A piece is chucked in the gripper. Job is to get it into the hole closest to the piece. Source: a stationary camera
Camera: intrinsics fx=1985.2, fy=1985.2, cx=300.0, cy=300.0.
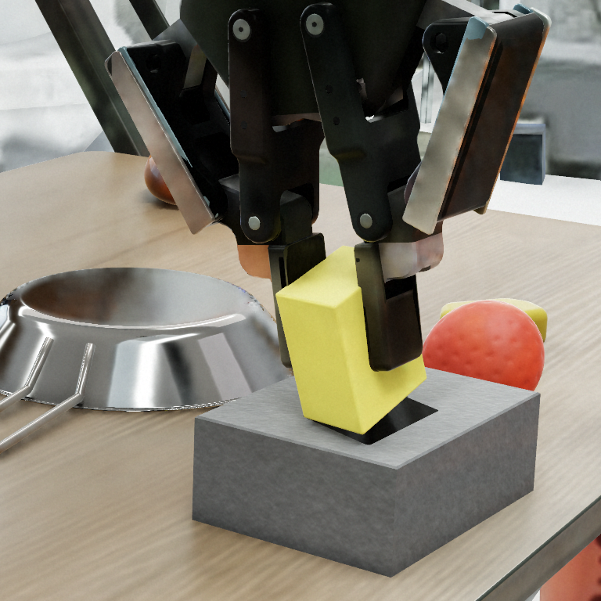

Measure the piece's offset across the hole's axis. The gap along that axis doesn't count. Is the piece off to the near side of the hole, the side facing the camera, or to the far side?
near
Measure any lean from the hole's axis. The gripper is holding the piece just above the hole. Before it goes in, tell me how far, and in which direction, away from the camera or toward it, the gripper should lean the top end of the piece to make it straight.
5 degrees, away from the camera
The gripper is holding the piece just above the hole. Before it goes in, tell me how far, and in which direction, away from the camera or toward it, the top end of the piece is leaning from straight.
5 degrees, toward the camera
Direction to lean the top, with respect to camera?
Away from the camera.
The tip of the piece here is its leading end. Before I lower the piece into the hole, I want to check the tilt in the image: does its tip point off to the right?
Yes
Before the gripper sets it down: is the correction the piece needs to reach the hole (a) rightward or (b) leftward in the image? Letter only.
a
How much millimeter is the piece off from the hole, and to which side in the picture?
2 mm to the left
